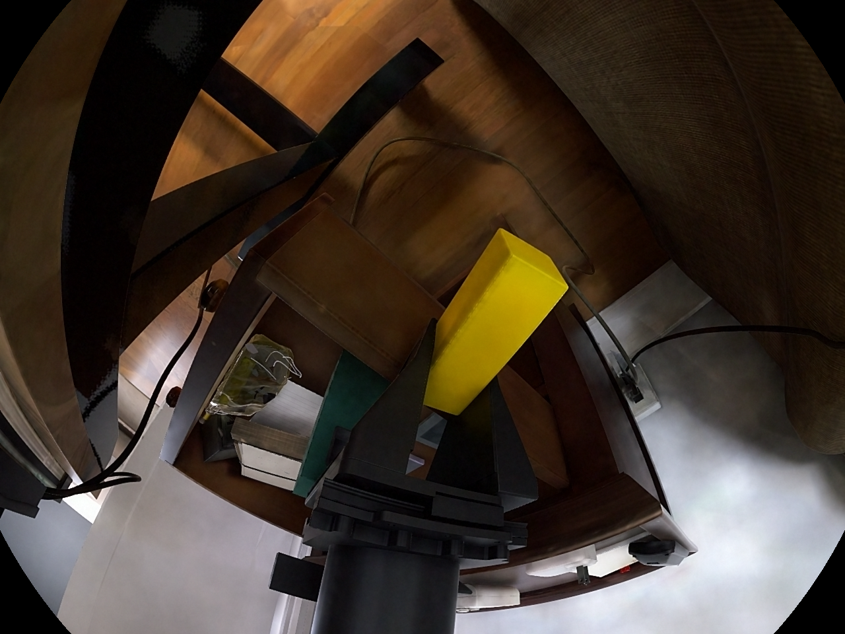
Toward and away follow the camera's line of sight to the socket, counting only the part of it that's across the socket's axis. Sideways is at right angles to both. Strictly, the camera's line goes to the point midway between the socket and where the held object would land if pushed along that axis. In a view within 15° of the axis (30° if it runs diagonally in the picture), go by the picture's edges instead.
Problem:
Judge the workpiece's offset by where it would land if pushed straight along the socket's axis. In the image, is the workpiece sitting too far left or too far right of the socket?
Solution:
Right

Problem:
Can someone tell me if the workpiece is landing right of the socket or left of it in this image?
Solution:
It's landing right of it.

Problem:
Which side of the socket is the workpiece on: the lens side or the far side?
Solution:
the far side

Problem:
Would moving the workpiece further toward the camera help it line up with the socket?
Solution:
Yes
